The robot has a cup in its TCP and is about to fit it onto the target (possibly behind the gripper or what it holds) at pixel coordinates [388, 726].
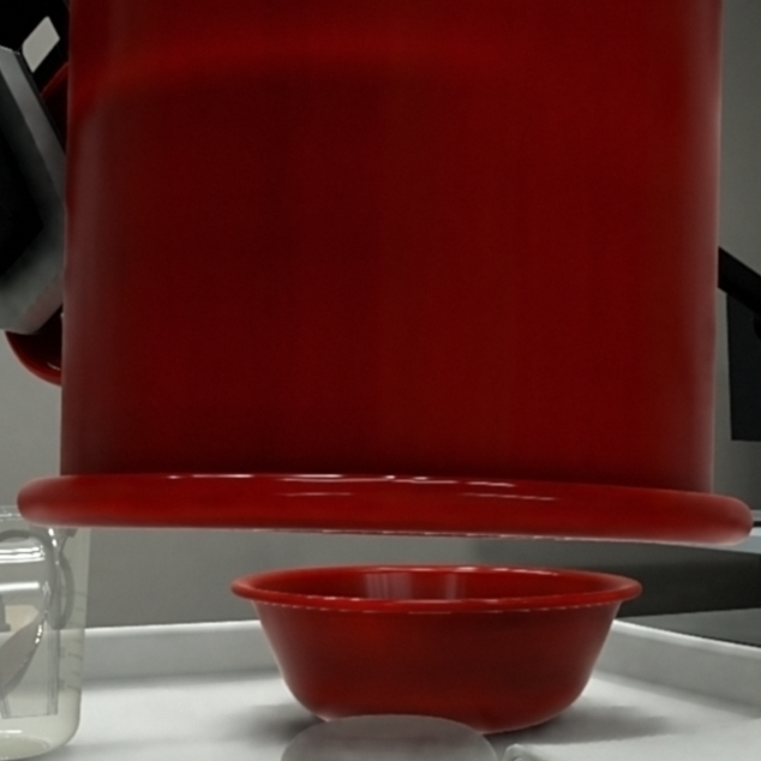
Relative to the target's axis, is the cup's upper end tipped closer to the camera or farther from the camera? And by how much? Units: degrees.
3 degrees farther

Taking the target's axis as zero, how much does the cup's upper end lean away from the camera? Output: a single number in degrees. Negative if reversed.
3

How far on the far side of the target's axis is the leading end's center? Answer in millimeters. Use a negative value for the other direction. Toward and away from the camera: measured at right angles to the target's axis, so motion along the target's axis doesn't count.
0.1

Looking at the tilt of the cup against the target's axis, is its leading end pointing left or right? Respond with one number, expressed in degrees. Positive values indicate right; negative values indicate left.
-2

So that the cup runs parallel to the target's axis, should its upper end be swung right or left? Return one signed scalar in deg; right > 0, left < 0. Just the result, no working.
-2

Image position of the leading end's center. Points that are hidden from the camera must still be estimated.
x=388, y=537

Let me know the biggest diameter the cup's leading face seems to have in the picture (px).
726

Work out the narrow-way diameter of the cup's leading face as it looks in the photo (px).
8

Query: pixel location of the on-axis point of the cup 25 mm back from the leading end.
x=393, y=340

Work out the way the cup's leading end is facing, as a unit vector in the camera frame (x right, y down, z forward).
[-0.03, 1.00, 0.05]

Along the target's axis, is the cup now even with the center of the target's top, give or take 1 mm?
no

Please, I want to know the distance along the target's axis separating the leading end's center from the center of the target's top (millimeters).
24.6
